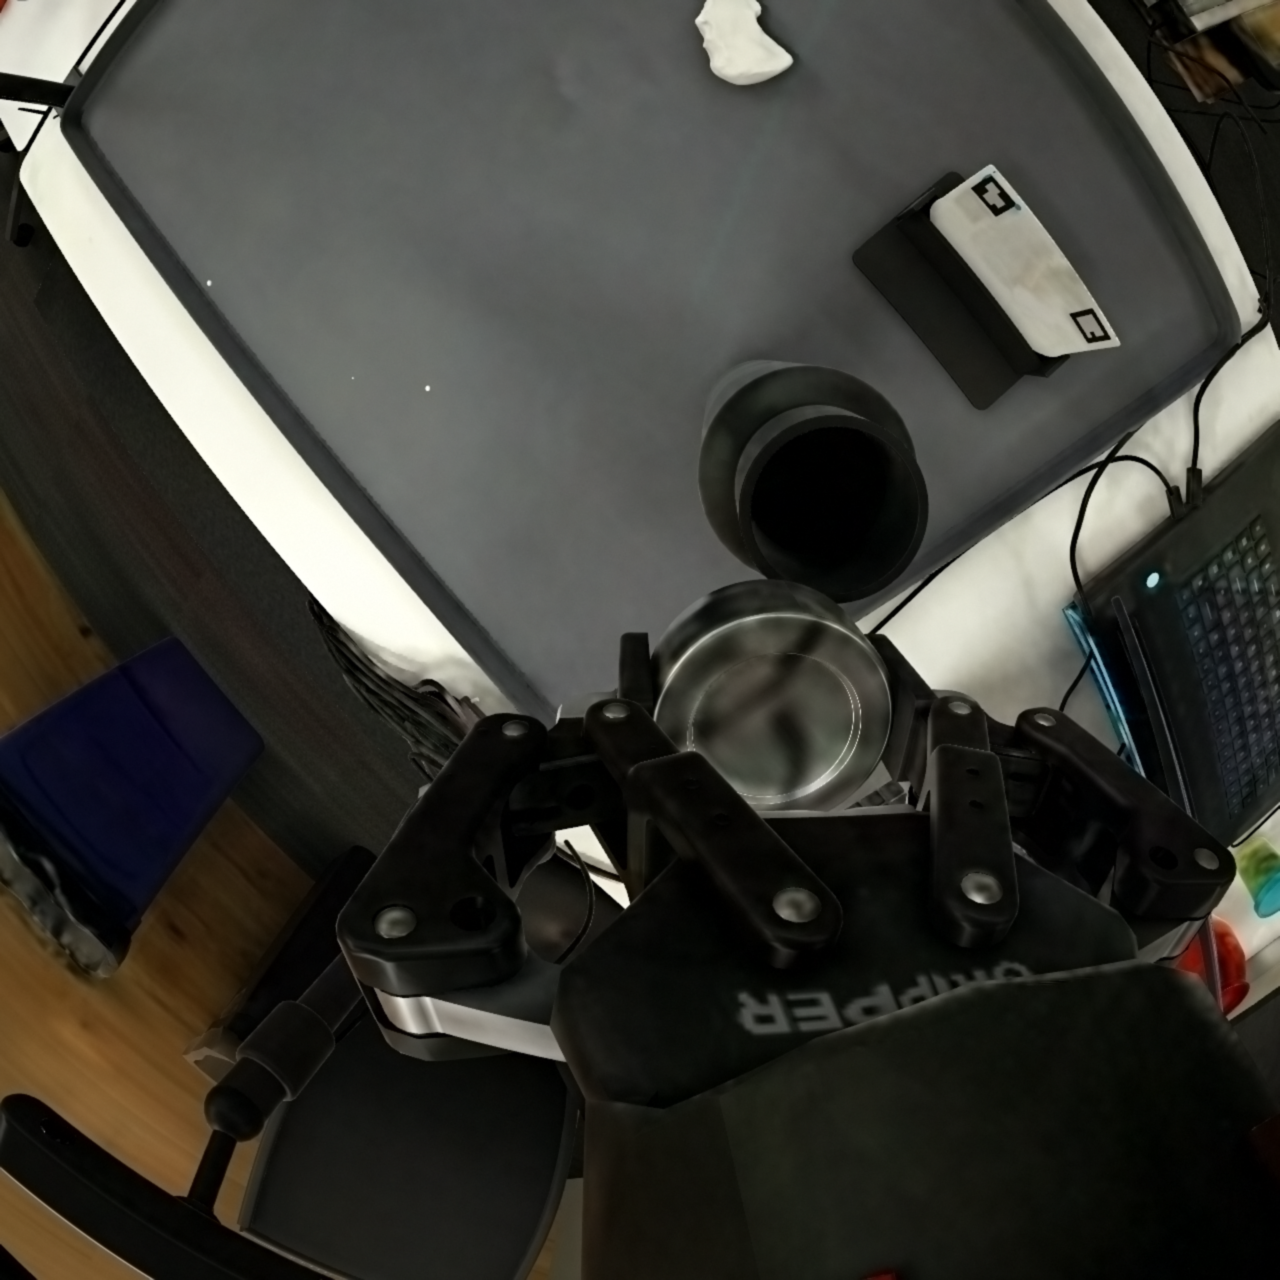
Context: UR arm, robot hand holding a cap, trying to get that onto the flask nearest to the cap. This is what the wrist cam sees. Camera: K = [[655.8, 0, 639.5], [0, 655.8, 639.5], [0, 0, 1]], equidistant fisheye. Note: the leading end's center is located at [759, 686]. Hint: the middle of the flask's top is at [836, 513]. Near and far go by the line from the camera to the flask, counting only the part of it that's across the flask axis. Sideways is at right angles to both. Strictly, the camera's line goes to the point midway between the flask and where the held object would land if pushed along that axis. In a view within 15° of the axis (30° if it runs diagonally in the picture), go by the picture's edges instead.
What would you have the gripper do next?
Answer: Tilt the cap's rear end 7 deg to the left, pivoting on its leading end. Move the cap 32.1 mm to the right and 32.2 mm nearer to the camera. Then slide it straight on.
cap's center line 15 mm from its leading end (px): [770, 716]
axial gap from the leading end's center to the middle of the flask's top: 14.5 mm
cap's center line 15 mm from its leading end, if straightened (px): [762, 718]
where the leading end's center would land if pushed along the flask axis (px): [756, 661]
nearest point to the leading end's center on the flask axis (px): [847, 528]
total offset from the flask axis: 45.5 mm
